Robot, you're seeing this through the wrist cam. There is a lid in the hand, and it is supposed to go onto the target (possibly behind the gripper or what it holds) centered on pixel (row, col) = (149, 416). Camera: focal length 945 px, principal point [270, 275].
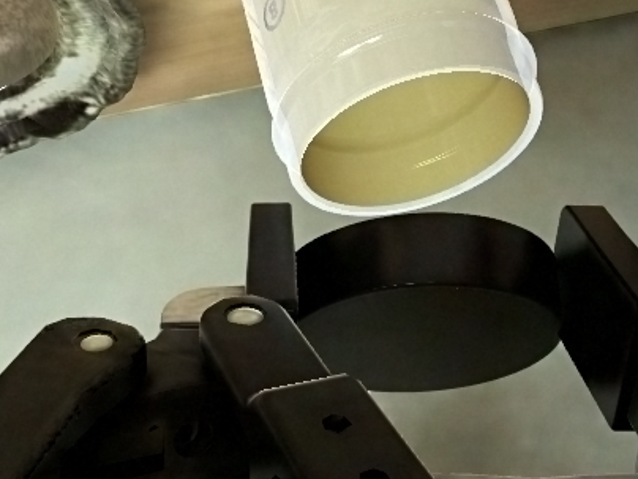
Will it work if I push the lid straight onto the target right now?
Not yet. Swing the lid's rear end 11 degrees to the right and 4 degrees further from the camera, pivoting on its leading end. Move the lid 7.4 mm to the right and 16.6 mm nearer to the camera. Then slide it straight on.
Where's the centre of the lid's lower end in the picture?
[414, 281]
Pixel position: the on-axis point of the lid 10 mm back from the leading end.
[418, 331]
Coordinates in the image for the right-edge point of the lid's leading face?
[556, 263]
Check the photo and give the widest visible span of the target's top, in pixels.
268
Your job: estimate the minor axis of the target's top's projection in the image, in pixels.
133
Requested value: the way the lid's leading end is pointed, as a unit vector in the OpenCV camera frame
[0.00, -0.89, 0.45]
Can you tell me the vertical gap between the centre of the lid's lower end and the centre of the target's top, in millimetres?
16.9
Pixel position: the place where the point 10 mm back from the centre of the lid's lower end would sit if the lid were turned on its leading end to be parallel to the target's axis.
[429, 330]
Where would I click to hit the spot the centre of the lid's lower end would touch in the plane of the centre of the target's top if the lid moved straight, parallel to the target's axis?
[390, 203]
